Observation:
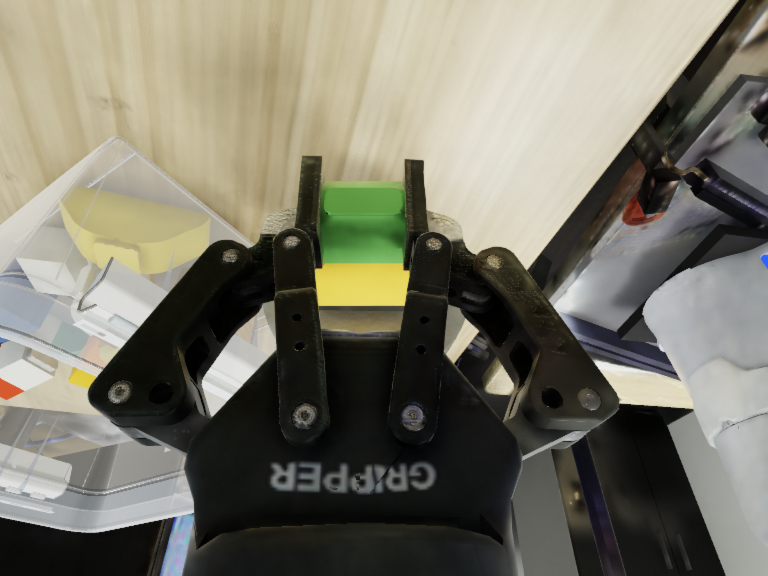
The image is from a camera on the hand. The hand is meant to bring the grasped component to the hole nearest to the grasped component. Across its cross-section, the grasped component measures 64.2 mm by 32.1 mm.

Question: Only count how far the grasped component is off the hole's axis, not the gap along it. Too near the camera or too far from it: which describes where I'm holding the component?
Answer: Too near the camera.

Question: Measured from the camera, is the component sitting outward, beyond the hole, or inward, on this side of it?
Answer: Inward

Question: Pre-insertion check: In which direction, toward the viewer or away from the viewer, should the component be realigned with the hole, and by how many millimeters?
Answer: Away from the viewer, 2.9 mm
